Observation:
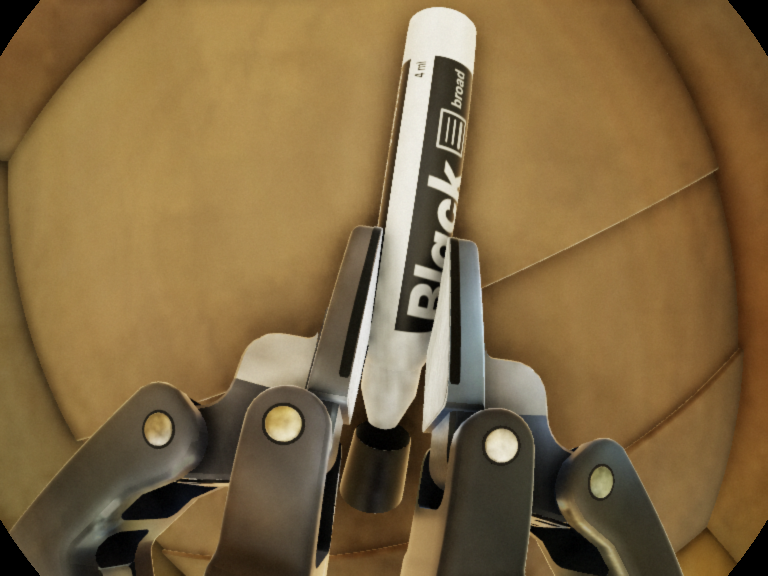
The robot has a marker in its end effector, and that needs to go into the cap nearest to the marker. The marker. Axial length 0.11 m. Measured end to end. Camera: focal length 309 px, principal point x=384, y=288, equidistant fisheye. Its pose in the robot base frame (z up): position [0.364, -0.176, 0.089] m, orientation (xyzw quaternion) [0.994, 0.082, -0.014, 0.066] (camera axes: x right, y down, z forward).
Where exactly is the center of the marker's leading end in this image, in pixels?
x=382, y=420

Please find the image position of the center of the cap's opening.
x=382, y=435

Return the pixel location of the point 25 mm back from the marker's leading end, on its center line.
x=398, y=335

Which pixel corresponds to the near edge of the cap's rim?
x=379, y=450

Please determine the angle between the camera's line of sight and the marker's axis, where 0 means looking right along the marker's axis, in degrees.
57

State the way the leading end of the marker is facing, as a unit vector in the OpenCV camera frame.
[-0.15, 0.98, 0.15]

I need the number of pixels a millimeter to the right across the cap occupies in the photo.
3.7

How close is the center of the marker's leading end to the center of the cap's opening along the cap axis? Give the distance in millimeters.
2.9 mm

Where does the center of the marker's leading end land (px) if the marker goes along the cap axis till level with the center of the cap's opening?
x=381, y=429

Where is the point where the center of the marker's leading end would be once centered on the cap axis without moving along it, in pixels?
x=384, y=426

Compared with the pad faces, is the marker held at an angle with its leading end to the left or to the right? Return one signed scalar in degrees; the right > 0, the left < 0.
0

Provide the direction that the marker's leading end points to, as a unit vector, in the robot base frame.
[0.01, -1.00, -0.01]

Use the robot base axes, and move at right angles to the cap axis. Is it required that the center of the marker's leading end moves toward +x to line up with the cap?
Yes

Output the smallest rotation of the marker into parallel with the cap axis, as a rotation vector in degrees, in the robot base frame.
[-1, 0, -1]

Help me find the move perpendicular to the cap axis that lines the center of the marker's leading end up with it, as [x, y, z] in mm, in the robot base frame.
[0.6, 0.0, 2.6]

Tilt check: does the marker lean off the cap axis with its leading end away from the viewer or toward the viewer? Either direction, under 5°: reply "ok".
ok

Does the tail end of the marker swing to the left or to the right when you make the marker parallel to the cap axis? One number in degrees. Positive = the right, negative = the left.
1

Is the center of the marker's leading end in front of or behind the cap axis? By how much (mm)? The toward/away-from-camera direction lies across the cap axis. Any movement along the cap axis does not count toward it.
2.6 mm behind

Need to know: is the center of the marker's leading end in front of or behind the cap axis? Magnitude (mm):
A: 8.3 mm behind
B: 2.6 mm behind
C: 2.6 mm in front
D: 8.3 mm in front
B
